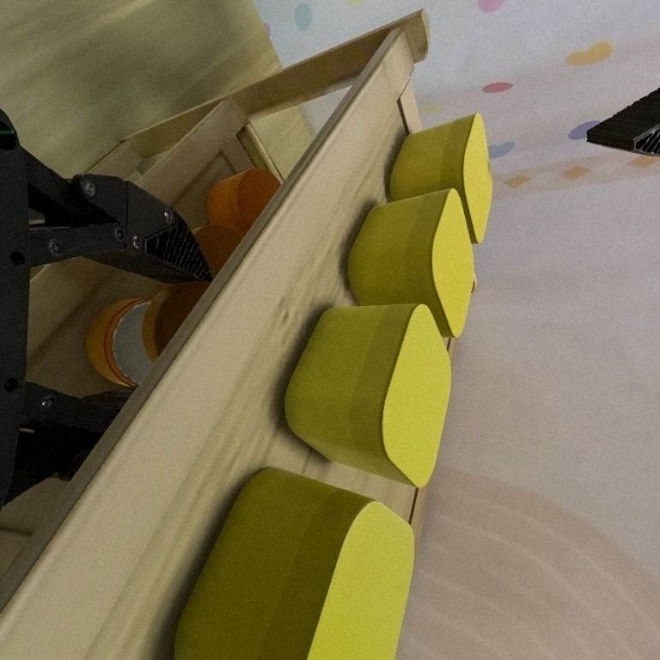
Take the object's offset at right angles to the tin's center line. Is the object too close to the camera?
No.
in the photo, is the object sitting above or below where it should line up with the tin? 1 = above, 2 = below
1
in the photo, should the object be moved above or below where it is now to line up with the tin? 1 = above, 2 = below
2
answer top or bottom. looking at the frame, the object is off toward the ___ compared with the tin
top
